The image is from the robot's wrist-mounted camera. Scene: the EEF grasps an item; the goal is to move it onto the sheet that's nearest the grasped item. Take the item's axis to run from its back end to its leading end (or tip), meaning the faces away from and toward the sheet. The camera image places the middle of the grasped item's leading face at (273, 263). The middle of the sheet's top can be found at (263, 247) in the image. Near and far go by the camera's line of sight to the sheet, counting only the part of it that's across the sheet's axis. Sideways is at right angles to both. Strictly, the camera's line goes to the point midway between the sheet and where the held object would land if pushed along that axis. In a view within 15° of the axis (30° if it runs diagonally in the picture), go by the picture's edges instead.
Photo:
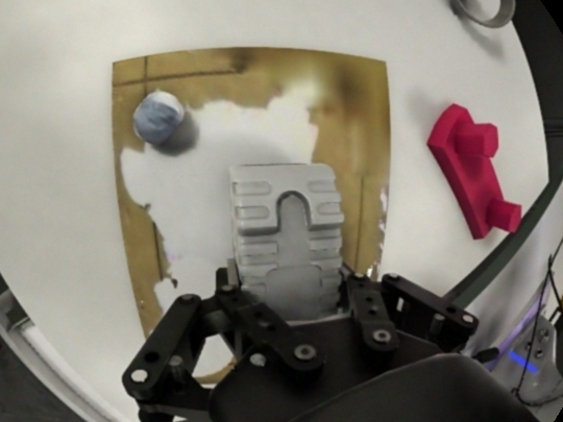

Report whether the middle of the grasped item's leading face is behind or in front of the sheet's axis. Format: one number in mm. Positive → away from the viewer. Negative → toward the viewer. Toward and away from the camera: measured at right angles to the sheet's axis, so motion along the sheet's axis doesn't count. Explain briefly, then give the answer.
Leading end at (273, 263), sheet at (263, 247)
Gap along the axis ≈ 10.0 mm
Pushed straight on, it lands at (270, 258)
Its miss has a component of 12.9 px away from the viewer
Scale that way ≈ 1.23 px/mm
Offset = 12.9 / 1.23 = 10.5 mm
=> 10.5

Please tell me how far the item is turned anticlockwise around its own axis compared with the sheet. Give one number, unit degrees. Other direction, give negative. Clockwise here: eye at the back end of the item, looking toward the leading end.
1
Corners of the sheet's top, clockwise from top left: (111, 58), (386, 61), (357, 365), (158, 384)
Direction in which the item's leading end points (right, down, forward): [-0.06, -0.24, 0.97]
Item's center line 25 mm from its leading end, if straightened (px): (280, 279)
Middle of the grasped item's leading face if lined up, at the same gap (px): (266, 252)
